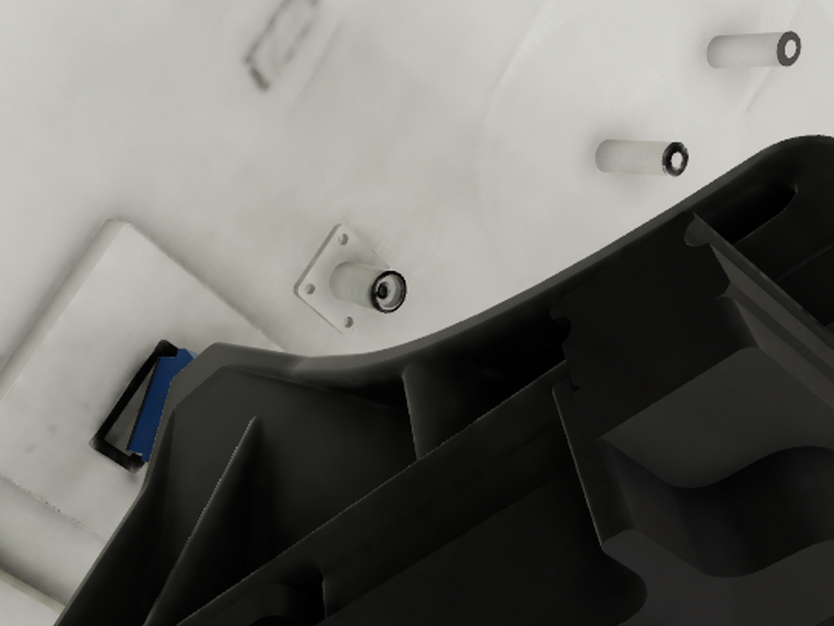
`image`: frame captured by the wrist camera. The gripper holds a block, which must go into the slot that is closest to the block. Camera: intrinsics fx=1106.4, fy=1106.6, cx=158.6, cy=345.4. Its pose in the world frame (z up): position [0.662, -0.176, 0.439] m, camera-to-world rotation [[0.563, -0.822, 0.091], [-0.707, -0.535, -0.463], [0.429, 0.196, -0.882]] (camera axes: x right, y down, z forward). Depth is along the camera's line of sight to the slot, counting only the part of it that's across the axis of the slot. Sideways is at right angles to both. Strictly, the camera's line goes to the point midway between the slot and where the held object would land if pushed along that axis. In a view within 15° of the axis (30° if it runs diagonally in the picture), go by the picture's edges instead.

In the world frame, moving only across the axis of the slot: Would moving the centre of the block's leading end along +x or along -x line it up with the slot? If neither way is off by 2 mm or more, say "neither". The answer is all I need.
neither
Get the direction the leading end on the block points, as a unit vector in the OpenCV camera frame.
[-0.44, -0.01, 0.90]
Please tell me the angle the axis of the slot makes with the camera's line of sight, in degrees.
29°
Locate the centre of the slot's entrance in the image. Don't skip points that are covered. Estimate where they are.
(146, 406)
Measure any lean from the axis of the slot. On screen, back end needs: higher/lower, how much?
Lower, 9°
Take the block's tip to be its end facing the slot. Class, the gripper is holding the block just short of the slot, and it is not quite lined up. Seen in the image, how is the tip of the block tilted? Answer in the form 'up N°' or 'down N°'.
down 9°
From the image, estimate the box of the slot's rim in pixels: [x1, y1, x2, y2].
[103, 353, 189, 458]
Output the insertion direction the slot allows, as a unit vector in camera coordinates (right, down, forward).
[-0.43, -0.20, 0.88]
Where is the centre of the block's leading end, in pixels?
(156, 408)
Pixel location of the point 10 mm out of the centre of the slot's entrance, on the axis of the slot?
(170, 419)
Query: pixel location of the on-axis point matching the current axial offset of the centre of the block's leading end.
(157, 412)
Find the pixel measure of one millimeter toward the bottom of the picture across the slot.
5.4
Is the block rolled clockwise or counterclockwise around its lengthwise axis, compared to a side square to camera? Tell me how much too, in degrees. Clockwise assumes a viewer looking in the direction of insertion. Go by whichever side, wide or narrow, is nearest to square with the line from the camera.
Clockwise, 12°
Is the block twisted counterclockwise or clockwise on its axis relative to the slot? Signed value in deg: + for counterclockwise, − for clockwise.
+12
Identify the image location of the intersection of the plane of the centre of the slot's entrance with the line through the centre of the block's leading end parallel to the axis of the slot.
(146, 402)
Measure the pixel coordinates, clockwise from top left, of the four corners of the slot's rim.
(161, 353), (189, 374), (131, 458), (103, 439)
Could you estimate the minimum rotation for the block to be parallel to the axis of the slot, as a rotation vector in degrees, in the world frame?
[6, -9, 0]
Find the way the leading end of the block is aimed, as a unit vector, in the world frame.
[-0.16, -0.10, -0.98]
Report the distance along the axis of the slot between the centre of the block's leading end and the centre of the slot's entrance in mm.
4.5 mm
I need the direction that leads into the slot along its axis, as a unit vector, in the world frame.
[0.00, 0.00, -1.00]
